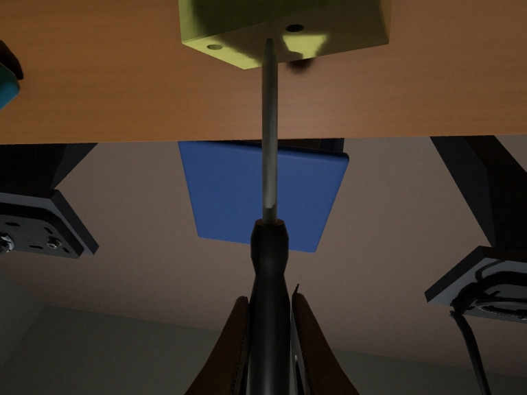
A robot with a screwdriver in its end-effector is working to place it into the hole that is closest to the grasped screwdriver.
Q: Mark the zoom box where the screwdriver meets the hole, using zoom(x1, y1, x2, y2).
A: zoom(200, 0, 370, 170)
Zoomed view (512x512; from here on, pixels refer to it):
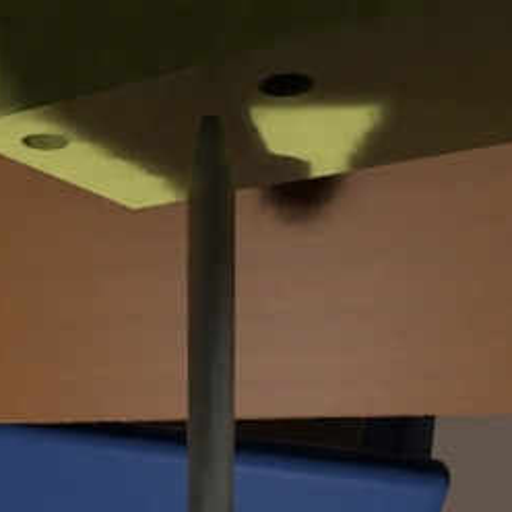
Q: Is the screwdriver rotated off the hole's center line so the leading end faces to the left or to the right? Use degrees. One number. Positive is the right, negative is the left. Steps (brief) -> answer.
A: Leading end at (210,119)
30 mm back along its center line: (210,431)
If it were straight, that would be at (215,431)
The difference has a component of 4.1 px to the left
At about 9.44 px/mm, that's 4.1 / 9.44 = 0.4 mm
Its rear end leans asin(0.4 / 30) = 1° that way, so its leading end points to the right
Answer: +1
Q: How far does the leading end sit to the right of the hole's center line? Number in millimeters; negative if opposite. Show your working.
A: Leading end at (210,119), hole at (286,85)
Gap along the axis ≈ 2.7 mm
Pushed straight in, it lands at (210,89)
Its miss has a component of 75.7 px to the left
Scale that way ≈ 10.33 px/mm
Offset = 75.7 / 10.33 = 7.3 mm
Answer: -7.3
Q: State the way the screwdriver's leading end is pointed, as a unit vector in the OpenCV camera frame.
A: [0.00, -0.98, -0.20]
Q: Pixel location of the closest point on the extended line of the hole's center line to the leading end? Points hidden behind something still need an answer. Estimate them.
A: (285,116)
